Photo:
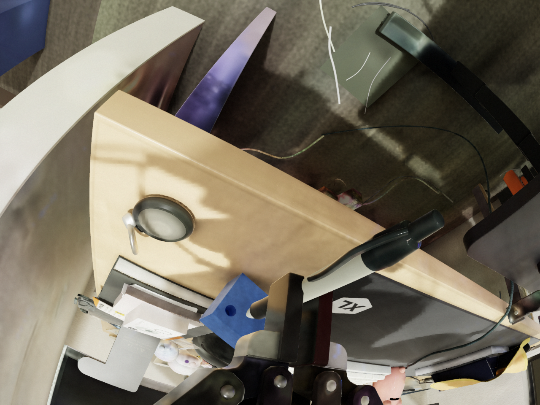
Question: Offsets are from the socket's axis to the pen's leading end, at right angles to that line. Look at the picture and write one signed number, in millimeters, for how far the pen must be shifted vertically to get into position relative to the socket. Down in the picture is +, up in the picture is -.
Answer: -7.6 mm
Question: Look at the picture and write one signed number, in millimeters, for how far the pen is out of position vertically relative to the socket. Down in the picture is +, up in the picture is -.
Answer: +7.6 mm
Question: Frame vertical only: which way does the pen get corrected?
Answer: Toward the top
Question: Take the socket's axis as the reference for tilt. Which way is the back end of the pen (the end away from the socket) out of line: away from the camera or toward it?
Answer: Toward it
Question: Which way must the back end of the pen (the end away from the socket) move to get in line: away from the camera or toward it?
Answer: Away from the camera
